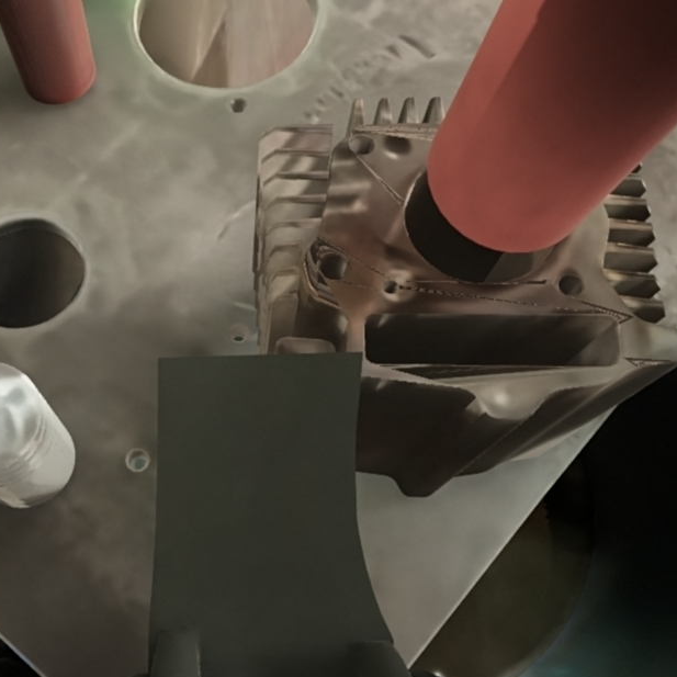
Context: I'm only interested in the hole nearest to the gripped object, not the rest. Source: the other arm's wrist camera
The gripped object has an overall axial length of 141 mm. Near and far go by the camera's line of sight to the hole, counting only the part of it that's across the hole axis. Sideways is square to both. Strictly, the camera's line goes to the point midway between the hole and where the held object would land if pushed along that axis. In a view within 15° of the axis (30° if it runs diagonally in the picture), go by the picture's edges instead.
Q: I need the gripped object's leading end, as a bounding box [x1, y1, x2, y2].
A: [427, 101, 589, 252]

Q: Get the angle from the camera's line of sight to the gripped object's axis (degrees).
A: 51

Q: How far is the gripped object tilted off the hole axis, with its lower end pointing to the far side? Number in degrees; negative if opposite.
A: 1

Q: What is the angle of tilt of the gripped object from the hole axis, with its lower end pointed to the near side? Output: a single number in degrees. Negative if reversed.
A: -1

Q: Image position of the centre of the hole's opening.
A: (482, 214)

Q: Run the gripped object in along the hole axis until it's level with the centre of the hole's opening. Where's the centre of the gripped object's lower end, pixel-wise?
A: (477, 229)

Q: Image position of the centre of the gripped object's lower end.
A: (509, 175)

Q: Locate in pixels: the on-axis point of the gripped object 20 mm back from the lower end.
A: (562, 100)

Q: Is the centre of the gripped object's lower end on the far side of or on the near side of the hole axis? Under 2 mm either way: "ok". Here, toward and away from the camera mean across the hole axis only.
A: Near side

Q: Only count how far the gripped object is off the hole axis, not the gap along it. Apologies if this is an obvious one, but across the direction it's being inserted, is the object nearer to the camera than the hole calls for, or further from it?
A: nearer

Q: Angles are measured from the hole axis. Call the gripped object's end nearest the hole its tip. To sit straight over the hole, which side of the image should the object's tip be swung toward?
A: Right

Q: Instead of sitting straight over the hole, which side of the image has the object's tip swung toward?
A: Left

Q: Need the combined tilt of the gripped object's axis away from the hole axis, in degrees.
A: 6
